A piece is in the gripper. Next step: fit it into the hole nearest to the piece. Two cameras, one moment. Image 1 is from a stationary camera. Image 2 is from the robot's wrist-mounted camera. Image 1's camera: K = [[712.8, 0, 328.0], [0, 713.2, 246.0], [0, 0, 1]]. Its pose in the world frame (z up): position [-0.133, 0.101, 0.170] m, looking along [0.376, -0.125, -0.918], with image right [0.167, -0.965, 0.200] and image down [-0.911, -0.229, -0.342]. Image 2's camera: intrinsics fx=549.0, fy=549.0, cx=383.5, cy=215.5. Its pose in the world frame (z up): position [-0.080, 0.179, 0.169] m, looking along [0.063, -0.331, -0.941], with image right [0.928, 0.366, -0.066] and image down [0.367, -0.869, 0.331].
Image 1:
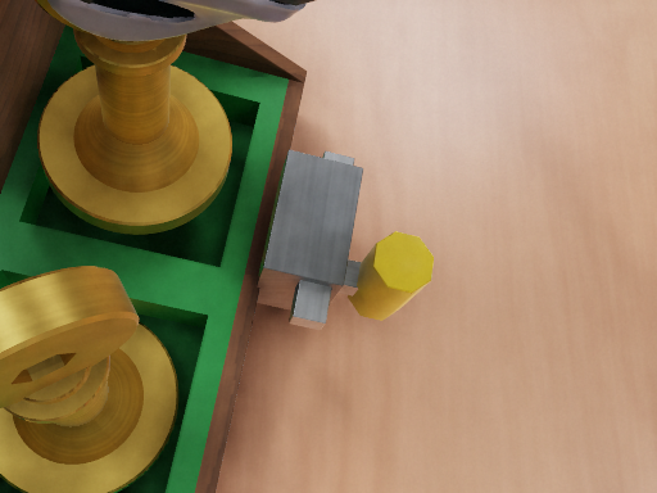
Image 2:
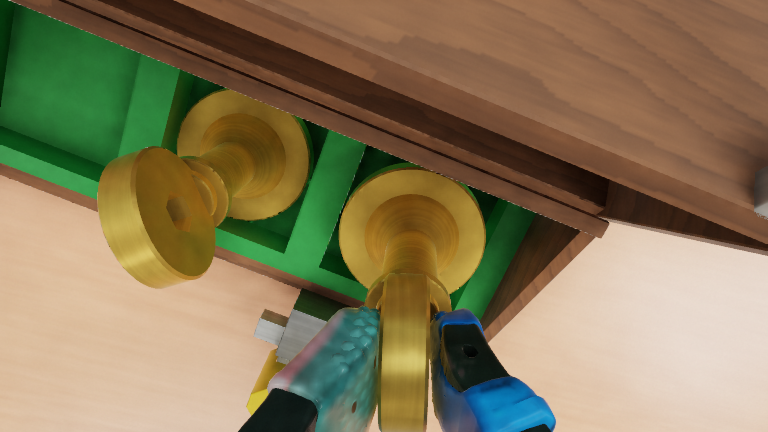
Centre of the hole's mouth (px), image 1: (147, 158)
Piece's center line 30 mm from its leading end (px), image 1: (133, 73)
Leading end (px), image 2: (412, 230)
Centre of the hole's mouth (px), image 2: (412, 231)
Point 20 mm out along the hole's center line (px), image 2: (411, 259)
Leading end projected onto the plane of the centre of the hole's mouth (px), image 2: (412, 225)
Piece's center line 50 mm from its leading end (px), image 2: (406, 325)
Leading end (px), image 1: (138, 150)
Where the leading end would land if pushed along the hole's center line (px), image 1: (139, 158)
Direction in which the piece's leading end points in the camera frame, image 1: [-0.22, 0.34, 0.91]
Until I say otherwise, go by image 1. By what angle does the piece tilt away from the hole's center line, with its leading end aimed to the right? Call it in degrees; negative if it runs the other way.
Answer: -0.9
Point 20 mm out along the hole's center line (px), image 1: (144, 112)
